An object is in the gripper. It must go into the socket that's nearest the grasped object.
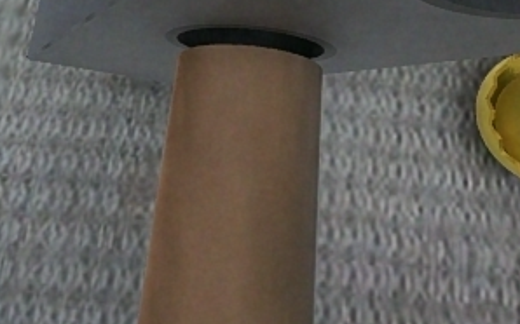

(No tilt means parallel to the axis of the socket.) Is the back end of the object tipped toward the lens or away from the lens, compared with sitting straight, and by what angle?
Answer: Toward the lens, 4°
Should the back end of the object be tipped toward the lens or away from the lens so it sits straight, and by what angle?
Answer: Away from the lens, 4°
